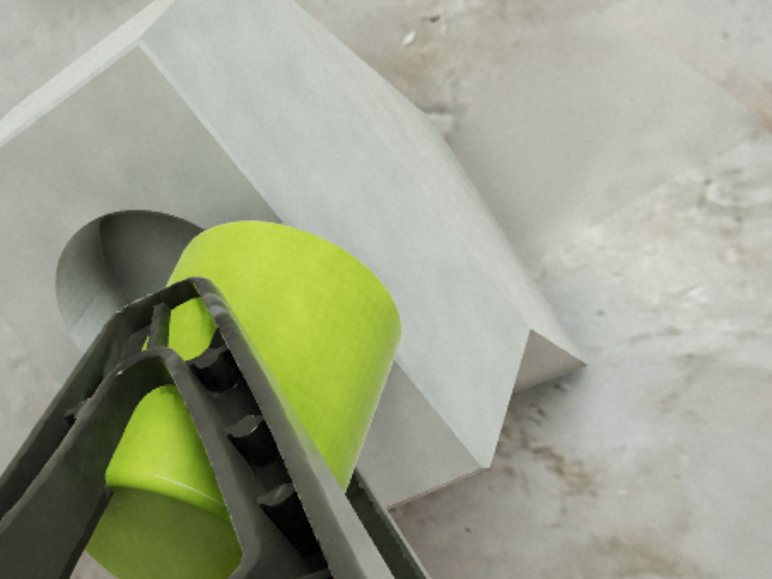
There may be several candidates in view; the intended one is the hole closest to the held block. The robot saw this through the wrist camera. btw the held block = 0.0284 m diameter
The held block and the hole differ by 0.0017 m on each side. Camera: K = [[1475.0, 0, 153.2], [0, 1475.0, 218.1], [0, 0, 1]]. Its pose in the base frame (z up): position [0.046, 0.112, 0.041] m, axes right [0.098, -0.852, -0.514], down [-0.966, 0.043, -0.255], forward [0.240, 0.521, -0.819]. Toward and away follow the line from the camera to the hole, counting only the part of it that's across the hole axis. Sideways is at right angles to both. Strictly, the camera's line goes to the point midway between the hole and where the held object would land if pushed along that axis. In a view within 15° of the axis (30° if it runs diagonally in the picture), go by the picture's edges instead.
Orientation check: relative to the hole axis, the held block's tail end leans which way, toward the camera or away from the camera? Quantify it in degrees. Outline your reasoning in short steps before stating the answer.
If it were straight, the held block would be seen about 37° from end-on
It's seen about 55° from end-on
Its tail end leans 55 - 37 = 18° away from the camera, so its leading end points toward the camera
Final answer: 18° away
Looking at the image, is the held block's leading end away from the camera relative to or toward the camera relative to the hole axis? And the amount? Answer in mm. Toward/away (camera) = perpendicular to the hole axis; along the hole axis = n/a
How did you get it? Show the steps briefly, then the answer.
Leading end at (290, 296), hole at (159, 310)
Gap along the axis ≈ 12.3 mm
Pushed straight in, it lands at (318, 246)
Its miss has a component of 137.3 px toward the camera
Scale that way ≈ 5.92 px/mm
Offset = 137.3 / 5.92 = 23.2 mm
Final answer: 23.2 mm toward
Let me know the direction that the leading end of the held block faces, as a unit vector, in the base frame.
[0.87, -0.05, -0.49]
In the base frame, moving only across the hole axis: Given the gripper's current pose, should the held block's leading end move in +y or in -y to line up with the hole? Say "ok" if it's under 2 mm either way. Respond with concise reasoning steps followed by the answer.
Move right ≈ -13.6 mm, along [-0.44, -0.74, -0.51]
Move away from the camera ≈ 23.2 mm, along [-0.57, 0.67, -0.48]
y: -13.6 × -0.74 + 23.2 × 0.67 = 25.6 mm
Final answer: +y
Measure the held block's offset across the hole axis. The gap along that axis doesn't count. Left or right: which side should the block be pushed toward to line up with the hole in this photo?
left
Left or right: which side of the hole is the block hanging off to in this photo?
right
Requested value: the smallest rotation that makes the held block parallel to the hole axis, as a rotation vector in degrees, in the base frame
[4, 17, 6]
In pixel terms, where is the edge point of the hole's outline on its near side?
(206, 230)
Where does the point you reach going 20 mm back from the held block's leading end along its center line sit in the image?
(234, 428)
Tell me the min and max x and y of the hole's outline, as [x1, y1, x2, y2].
[55, 210, 269, 404]
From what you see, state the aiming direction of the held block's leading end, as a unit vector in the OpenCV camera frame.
[0.38, -0.72, 0.58]
